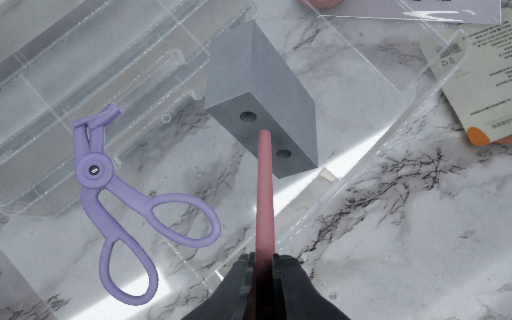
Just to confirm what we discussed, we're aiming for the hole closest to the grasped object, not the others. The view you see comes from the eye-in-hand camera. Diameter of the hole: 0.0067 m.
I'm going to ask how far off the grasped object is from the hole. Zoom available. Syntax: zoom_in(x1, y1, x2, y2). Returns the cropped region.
zoom_in(200, 90, 310, 200)
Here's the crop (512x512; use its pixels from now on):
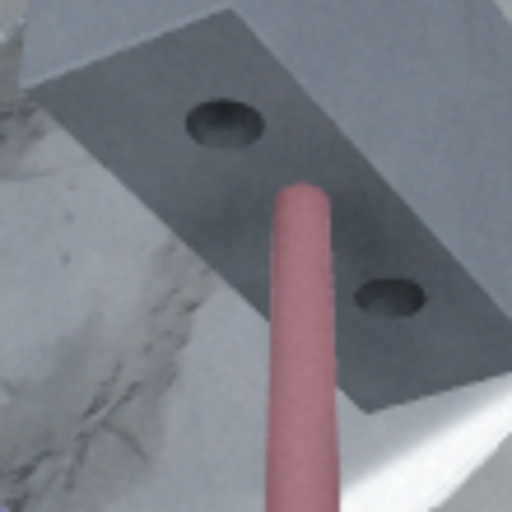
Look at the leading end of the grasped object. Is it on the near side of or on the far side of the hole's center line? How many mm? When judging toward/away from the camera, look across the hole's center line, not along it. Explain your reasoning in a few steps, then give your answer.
Leading end at x=301, y=195, hole at x=224, y=125
Gap along the axis ≈ 5.3 mm
Pushed straight in, it lands at x=302, y=146
Its miss has a component of 18.7 px to the far side
Scale that way ≈ 7.43 px/mm
Offset = 18.7 / 7.43 = 2.5 mm
So: far side, 2.5 mm
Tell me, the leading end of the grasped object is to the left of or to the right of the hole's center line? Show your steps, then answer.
Leading end at x=301, y=195, hole at x=224, y=125
Gap along the axis ≈ 5.3 mm
Pushed straight in, it lands at x=302, y=146
Its miss has a component of 78.2 px right
Scale that way ≈ 11.76 px/mm
Offset = 78.2 / 11.76 = 6.6 mm
So: right
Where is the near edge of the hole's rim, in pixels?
x=225, y=99
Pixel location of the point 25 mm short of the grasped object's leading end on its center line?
x=302, y=453
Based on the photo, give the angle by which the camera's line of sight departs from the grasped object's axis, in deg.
53 degrees
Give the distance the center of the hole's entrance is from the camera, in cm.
18.2 cm
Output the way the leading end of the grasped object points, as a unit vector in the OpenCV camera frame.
[0.01, -0.83, 0.55]
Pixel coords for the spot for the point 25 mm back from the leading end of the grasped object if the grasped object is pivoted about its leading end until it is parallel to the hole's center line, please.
x=295, y=451
